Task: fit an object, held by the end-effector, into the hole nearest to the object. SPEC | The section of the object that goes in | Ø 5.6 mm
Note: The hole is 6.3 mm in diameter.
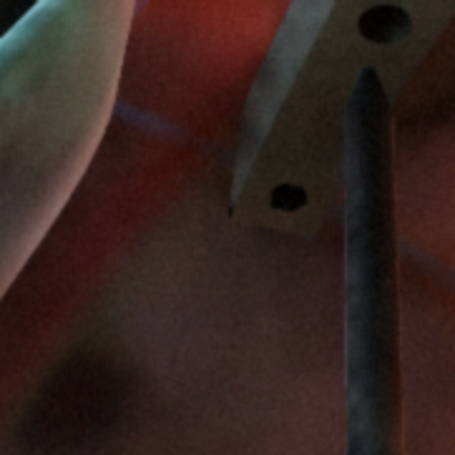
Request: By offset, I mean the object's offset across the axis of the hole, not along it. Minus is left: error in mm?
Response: -2.0 mm

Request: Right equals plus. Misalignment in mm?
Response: -2.0 mm

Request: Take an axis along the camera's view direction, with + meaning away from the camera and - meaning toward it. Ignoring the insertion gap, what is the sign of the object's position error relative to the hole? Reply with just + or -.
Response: +

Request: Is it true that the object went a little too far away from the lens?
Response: Yes

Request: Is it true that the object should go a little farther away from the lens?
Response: No

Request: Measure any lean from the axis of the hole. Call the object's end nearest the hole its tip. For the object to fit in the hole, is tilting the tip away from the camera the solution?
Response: Yes
